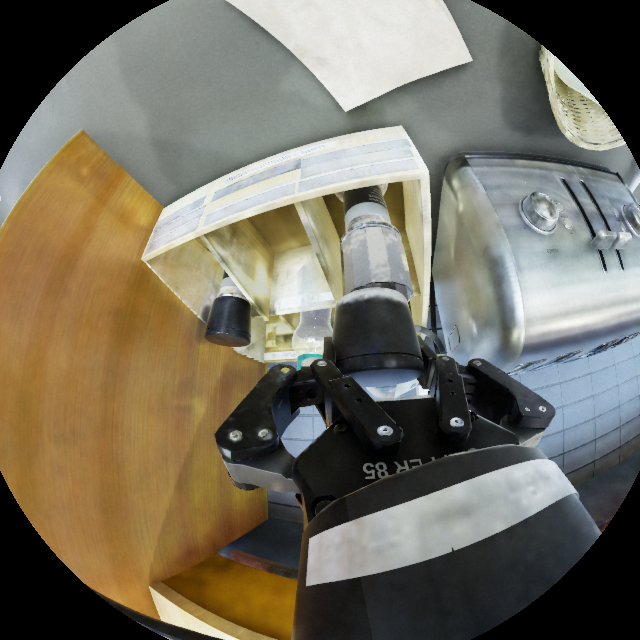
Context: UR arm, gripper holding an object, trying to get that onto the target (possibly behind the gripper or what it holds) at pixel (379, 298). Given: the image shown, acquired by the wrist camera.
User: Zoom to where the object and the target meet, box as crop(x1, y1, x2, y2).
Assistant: crop(260, 260, 450, 450)
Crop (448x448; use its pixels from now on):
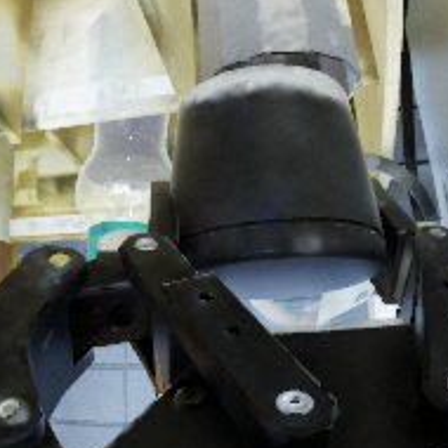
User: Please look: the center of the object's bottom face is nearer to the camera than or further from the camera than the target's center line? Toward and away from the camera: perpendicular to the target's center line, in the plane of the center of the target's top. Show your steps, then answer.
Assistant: Leading end at [262, 108], target at [281, 90]
Gap along the axis ≈ 6.8 mm
Pushed straight on, it lands at [260, 87]
Its miss has a component of 5.2 px nearer to the camera
Scale that way ≈ 1.45 px/mm
Offset = 5.2 / 1.45 = 3.6 mm
Final answer: nearer
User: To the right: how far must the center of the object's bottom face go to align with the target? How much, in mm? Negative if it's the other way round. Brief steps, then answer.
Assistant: Leading end at [262, 108], target at [281, 90]
Gap along the axis ≈ 6.8 mm
Pushed straight on, it lands at [260, 87]
Its miss has a component of 20.4 px to the left
Scale that way ≈ 3.28 px/mm
Offset = 20.4 / 3.28 = 6.2 mm
Final answer: 6.2
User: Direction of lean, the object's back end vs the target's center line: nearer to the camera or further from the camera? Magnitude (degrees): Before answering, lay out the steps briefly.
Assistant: If it were straight, the object would be seen about 66° from end-on
It's seen about 62° from end-on
Its back end leans 66 - 62 = 4° nearer to the camera, so its leading end points further from the camera
Final answer: nearer, 4°
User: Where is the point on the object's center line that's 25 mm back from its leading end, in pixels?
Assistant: [269, 188]
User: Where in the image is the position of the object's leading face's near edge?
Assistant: [256, 63]
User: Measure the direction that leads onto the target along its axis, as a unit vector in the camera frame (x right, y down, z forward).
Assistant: [0.00, -0.93, 0.37]
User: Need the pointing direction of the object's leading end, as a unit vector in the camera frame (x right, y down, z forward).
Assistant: [0.02, -0.91, 0.42]
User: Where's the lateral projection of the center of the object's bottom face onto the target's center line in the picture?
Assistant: [283, 111]
